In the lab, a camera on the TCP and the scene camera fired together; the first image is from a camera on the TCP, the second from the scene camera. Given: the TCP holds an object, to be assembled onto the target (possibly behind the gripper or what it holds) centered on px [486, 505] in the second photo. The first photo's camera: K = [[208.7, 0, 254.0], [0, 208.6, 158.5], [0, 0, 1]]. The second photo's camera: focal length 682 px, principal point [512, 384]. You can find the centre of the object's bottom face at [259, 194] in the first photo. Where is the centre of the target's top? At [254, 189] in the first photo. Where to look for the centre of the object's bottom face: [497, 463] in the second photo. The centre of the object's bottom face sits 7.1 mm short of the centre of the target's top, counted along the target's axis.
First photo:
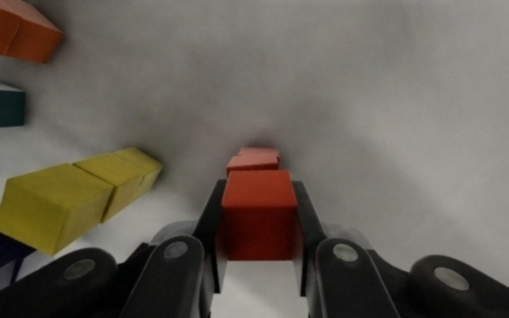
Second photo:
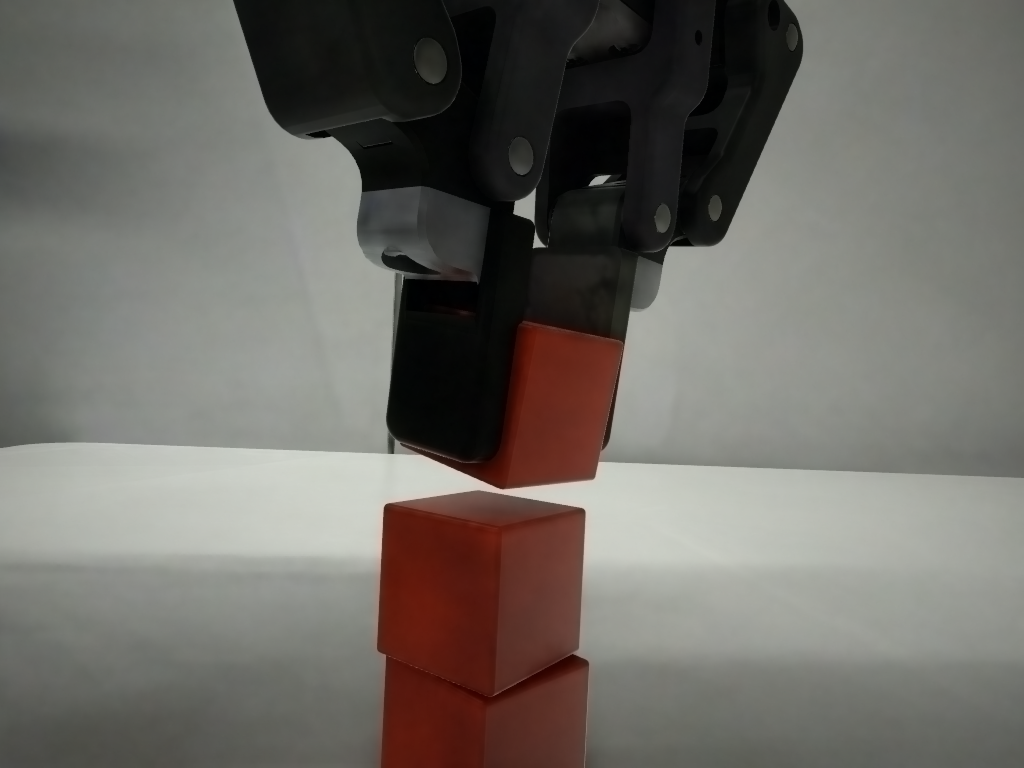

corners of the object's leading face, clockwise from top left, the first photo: [229, 170], [288, 169], [287, 216], [234, 217]
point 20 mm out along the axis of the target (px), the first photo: [252, 209]
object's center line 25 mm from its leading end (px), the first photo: [259, 234]
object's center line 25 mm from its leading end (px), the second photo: [525, 325]
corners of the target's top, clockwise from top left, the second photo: [380, 502], [477, 488], [588, 507], [499, 528]
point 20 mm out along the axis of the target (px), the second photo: [492, 390]
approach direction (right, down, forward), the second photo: [-0.05, 1.00, 0.00]
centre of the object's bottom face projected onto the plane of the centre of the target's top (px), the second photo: [495, 503]
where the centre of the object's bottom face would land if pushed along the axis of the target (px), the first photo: [260, 188]

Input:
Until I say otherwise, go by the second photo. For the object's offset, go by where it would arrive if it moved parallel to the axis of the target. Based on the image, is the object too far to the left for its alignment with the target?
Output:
No

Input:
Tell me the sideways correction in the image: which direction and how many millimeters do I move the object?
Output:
Left, 1.6 mm

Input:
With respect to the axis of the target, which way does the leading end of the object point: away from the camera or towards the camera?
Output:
away

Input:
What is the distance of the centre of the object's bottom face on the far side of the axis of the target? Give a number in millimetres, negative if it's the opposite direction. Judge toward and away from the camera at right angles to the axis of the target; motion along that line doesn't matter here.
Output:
2.5

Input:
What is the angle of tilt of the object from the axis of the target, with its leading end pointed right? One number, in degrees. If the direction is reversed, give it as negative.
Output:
-8

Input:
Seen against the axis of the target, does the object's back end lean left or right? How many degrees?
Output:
right, 8 degrees

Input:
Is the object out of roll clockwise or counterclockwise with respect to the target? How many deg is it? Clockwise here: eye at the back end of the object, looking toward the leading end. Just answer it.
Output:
clockwise, 4 degrees

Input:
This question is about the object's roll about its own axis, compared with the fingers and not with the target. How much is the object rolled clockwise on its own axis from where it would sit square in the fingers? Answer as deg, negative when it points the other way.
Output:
-2
